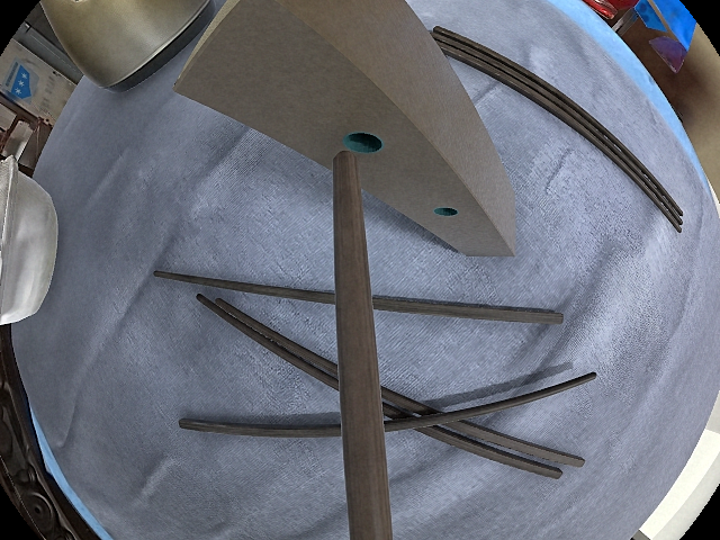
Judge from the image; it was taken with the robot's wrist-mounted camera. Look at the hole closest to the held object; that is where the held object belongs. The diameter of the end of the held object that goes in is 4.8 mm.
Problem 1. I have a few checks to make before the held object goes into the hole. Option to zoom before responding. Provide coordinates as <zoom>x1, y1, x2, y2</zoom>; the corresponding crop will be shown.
<zoom>240, 60, 440, 260</zoom>
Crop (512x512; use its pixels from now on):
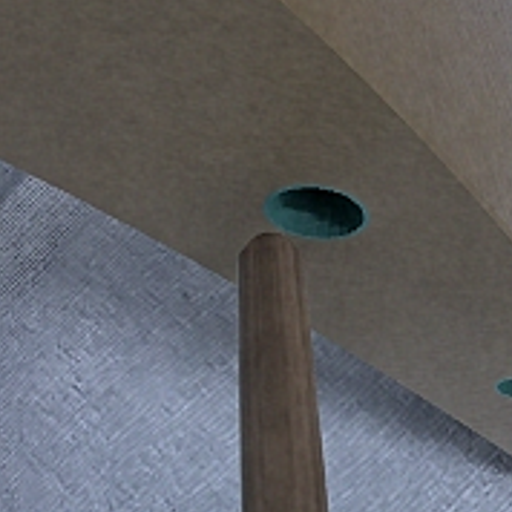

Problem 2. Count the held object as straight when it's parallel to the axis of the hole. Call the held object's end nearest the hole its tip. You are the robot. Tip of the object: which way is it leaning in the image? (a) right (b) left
b

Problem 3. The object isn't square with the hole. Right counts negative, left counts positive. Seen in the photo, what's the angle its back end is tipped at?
-8°

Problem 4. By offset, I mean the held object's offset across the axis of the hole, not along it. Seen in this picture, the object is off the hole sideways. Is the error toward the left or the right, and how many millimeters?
Toward the left, 3 mm

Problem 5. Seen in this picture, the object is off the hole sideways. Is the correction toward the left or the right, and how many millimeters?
Toward the right, 3 mm

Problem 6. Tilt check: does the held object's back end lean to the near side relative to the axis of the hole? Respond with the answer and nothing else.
yes

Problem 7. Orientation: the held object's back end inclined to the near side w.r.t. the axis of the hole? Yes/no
yes

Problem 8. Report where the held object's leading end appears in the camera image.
[269, 248]

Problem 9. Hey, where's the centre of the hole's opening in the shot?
[316, 213]

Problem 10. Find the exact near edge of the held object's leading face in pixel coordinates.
[270, 224]

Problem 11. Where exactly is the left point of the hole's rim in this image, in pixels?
[268, 207]

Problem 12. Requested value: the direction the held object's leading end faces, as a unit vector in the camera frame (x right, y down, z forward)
[-0.07, -0.90, 0.44]

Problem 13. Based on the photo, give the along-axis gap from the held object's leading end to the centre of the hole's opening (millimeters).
4

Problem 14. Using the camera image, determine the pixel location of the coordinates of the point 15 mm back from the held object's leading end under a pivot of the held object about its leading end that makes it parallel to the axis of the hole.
[239, 451]

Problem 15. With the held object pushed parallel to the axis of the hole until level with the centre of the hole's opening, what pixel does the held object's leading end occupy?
[276, 206]

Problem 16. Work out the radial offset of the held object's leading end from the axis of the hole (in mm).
3
